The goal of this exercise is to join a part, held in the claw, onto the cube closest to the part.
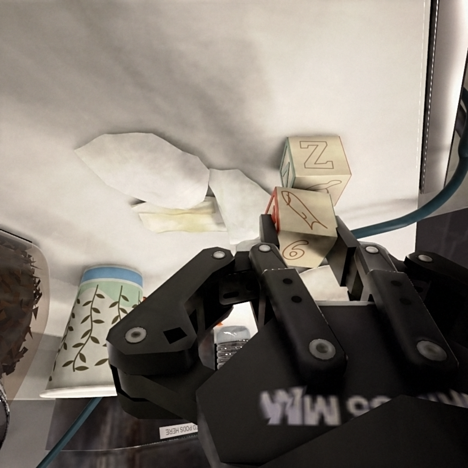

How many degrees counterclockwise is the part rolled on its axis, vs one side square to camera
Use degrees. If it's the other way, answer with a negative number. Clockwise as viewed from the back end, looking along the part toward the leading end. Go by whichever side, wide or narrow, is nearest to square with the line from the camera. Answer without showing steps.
-24

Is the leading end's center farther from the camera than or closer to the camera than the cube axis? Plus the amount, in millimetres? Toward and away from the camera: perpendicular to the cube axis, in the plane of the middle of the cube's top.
0.9 mm farther

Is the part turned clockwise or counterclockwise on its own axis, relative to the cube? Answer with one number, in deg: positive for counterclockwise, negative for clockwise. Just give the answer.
-8

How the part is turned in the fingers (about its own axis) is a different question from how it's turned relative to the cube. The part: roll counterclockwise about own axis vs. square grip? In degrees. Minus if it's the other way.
-10

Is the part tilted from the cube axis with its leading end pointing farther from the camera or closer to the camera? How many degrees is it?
9° farther

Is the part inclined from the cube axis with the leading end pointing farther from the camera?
yes
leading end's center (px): (294, 207)
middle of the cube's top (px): (316, 193)
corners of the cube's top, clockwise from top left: (294, 176), (352, 175), (334, 207), (284, 208)
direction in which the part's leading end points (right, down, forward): [0.02, -0.80, 0.61]
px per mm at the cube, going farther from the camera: 1.0
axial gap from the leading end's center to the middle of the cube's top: 5.9 mm
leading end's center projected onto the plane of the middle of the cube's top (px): (292, 199)
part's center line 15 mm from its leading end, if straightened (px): (298, 230)
